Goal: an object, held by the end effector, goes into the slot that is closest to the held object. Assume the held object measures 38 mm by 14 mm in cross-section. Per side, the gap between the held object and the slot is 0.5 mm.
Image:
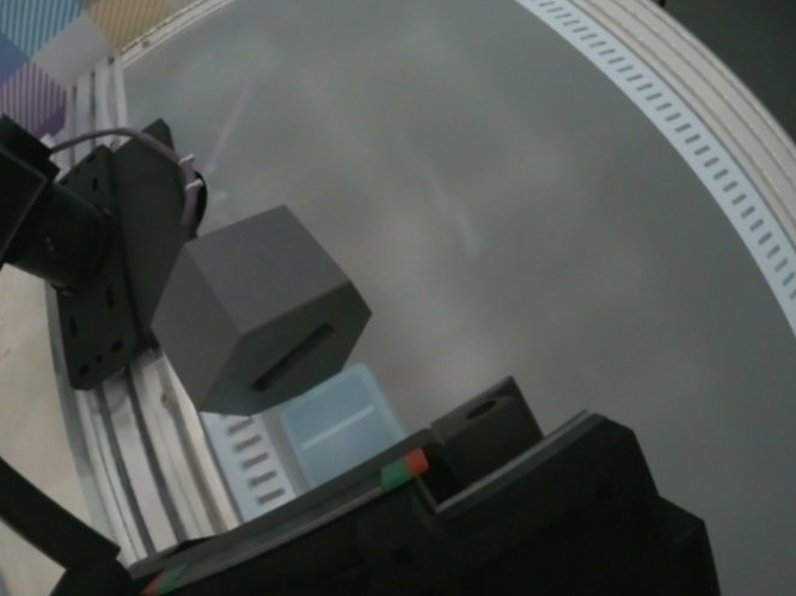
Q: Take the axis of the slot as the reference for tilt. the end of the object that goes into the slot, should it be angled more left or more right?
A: left
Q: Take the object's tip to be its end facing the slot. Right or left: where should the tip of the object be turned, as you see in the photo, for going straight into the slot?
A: left
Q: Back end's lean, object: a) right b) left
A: b
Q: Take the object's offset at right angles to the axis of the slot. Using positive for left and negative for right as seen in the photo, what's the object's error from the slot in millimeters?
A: -2.4 mm
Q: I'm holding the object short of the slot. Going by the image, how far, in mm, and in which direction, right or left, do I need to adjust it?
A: 2.4 mm, left
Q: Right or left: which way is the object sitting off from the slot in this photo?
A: right
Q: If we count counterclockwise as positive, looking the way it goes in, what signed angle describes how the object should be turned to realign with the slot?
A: 2.9°
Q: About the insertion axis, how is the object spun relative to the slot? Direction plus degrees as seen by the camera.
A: CW 2.9°
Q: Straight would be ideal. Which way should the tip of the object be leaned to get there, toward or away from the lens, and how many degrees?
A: Toward the lens, 10.3°
